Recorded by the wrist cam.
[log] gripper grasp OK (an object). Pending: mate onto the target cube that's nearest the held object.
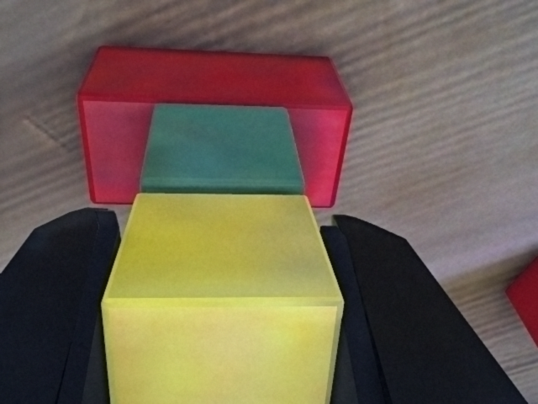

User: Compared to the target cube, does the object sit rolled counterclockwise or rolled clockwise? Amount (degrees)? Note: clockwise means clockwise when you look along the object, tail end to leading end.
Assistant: counterclockwise, 0.4°

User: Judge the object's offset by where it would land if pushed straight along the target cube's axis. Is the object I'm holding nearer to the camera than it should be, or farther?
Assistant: It's nearer than it should be.

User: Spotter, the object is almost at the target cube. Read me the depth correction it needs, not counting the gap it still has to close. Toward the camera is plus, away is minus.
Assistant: -0.7 mm

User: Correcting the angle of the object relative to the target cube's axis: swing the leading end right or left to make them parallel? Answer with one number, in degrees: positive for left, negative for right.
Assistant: 0.2

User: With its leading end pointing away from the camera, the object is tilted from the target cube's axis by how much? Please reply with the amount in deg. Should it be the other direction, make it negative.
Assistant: 11.2

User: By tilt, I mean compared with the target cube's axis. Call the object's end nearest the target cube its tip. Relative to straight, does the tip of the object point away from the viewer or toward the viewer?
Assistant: away

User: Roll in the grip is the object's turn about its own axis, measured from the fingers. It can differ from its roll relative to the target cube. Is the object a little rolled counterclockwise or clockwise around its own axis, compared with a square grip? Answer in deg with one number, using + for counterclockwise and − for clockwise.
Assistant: -0.2

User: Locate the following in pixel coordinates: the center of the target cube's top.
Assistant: [221, 246]

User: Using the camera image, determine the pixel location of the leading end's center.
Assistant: [221, 265]

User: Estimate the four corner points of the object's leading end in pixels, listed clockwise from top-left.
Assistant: [135, 191], [307, 193], [295, 329], [143, 331]

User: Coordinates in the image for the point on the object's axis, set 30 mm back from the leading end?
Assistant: [223, 389]

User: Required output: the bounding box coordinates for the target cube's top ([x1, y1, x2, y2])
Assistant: [137, 181, 307, 301]

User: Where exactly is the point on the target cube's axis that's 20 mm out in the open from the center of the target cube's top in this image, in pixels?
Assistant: [223, 330]

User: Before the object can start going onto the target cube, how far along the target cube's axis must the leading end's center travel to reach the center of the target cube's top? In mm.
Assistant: 5.9 mm

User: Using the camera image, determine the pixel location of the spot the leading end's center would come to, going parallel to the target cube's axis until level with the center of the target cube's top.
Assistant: [221, 244]
